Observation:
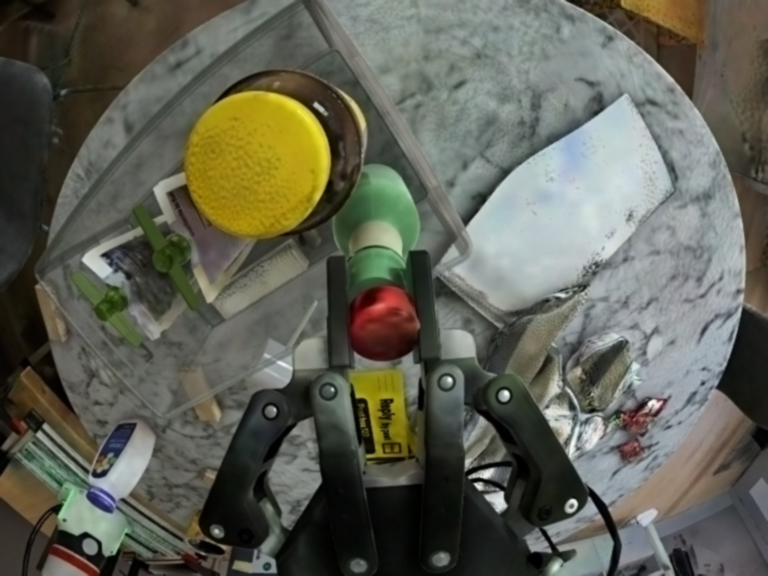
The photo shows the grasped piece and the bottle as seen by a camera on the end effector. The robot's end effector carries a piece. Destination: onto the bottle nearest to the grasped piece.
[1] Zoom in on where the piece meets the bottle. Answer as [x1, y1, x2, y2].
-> [300, 220, 450, 370]
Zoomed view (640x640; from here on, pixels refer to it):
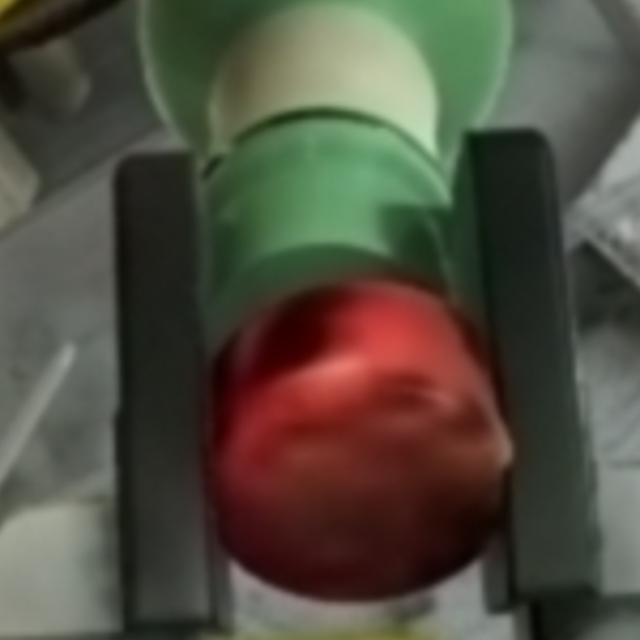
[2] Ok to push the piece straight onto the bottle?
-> No. Swing the piece's rear end 10.4° to the near side, pivoting on its leading end. Move the piece 2.1 mm left and 1.6 mm to the near side. Then slide it straight on.
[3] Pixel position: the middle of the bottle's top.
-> [325, 360]
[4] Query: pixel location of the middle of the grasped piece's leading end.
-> [352, 394]
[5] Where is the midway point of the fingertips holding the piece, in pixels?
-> [337, 178]
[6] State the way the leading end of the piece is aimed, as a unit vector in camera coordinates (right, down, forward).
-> [-0.04, -0.61, 0.79]
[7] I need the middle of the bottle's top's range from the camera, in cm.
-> 13.1 cm
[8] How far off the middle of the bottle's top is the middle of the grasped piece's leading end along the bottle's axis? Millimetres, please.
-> 2.8 mm
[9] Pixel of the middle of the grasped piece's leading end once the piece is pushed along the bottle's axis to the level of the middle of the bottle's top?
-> [351, 377]
